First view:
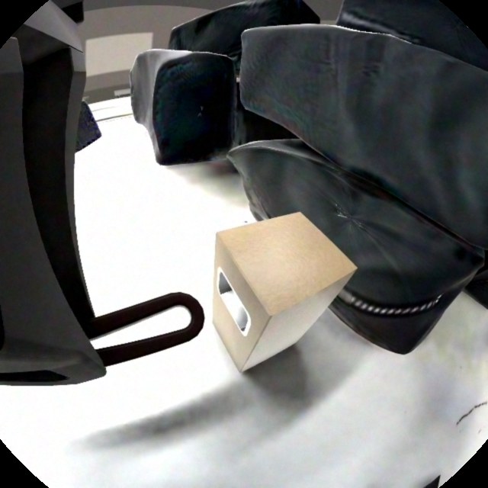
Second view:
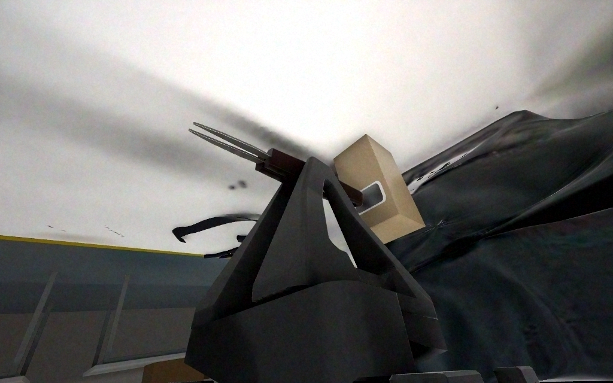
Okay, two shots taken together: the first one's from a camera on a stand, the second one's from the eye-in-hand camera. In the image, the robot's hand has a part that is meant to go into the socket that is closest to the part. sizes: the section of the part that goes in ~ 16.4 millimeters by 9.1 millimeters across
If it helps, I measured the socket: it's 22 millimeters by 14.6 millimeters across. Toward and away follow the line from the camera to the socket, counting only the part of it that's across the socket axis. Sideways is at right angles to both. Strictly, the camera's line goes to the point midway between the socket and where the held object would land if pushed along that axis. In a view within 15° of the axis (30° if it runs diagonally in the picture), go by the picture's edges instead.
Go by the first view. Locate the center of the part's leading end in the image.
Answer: (202,309)
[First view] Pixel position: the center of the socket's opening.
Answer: (231,302)
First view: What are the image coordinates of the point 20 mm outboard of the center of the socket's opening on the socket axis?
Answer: (181,320)
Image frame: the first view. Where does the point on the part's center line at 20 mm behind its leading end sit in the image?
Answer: (145,329)
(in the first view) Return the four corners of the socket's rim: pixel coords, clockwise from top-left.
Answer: (220,268), (249,317), (243,333), (218,290)
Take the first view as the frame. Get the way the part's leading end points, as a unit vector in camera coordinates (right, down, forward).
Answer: [0.87, -0.27, 0.42]
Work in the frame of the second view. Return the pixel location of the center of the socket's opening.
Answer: (367,198)
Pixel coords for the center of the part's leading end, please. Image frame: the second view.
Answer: (357,201)
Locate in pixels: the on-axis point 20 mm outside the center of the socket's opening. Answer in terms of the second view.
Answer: (350,190)
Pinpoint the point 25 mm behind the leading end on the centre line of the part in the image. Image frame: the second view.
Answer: (332,190)
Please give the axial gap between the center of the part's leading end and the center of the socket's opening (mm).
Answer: 12
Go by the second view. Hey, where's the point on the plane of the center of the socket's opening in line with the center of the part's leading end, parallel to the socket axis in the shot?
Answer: (368,206)
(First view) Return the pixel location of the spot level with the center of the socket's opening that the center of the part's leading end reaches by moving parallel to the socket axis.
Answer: (234,297)
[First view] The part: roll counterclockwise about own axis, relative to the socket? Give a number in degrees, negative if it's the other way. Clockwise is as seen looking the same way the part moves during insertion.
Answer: -24
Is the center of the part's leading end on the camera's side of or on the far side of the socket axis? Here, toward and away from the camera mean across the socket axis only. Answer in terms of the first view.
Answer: camera's side
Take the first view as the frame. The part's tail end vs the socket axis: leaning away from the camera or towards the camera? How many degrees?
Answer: 1 degree away
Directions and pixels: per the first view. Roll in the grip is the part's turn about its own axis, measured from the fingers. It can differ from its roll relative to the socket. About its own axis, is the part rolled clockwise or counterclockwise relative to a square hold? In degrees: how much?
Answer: 22 degrees clockwise
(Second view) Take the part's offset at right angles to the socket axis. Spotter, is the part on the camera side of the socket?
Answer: Yes
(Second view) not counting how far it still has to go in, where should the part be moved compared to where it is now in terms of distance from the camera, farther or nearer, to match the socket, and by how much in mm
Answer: farther, 3 mm
